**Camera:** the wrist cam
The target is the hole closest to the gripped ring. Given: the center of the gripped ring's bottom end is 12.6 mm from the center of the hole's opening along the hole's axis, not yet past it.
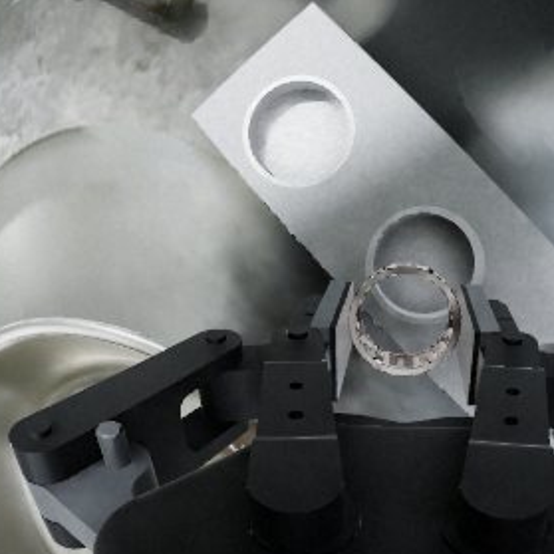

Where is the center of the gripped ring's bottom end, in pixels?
[404, 312]
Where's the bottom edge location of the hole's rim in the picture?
[425, 318]
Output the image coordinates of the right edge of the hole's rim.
[479, 264]
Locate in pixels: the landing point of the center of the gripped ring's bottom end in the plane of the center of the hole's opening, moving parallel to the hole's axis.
[404, 306]
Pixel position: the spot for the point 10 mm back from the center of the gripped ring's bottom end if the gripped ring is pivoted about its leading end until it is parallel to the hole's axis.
[405, 317]
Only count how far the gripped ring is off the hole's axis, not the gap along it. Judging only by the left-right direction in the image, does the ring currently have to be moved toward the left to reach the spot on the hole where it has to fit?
No
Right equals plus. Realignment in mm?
7 mm
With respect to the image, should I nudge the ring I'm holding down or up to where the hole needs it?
up
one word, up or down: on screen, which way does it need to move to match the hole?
up
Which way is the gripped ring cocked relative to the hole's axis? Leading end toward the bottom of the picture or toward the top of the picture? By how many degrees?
0 degrees
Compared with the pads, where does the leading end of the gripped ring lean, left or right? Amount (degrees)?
0 degrees
